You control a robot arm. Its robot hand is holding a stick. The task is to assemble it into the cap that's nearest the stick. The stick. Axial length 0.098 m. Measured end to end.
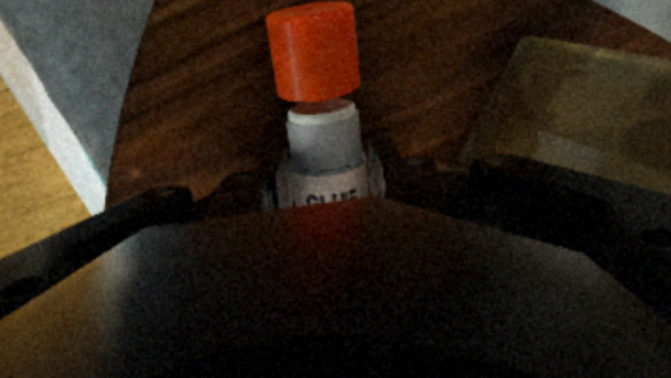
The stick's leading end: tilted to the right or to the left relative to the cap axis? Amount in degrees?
1° right
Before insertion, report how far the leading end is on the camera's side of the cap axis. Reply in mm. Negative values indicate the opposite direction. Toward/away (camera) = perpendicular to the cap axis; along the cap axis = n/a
-0.1
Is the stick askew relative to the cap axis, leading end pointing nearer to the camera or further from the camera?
further
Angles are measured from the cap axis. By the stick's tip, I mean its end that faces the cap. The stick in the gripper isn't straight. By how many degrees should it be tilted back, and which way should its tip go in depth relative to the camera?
6°, tip toward the camera
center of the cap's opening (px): [318, 87]
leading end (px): [320, 105]
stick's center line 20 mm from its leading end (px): [327, 161]
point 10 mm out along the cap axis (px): [322, 116]
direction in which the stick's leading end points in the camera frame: [-0.13, -0.94, -0.32]
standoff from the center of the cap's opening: 6.2 mm
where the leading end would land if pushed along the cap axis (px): [318, 87]
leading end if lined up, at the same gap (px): [321, 105]
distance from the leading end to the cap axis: 0.2 mm
